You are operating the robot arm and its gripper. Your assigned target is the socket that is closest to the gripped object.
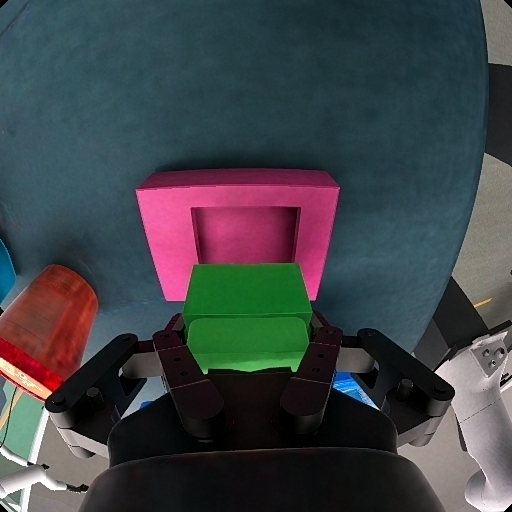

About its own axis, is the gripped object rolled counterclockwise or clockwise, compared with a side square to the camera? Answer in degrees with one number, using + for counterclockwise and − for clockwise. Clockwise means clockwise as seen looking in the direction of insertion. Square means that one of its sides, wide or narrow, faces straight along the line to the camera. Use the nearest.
0
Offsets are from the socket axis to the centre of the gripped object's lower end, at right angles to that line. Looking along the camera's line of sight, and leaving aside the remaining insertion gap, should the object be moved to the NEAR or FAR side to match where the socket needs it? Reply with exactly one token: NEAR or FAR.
NEAR
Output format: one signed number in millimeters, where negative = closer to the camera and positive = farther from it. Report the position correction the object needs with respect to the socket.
-21.7
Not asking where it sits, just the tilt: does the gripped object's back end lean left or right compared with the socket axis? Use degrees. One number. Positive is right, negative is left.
1
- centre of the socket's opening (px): [246, 251]
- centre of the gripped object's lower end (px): [246, 300]
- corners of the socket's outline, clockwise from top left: [190, 207], [301, 206], [290, 286], [202, 287]
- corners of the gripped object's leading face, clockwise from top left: [192, 264], [299, 262], [288, 326], [205, 327]
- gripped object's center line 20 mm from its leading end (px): [247, 324]
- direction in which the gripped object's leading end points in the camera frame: [-0.04, -0.61, 0.79]
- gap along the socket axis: 24.0 mm
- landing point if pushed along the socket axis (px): [246, 275]
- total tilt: 1°
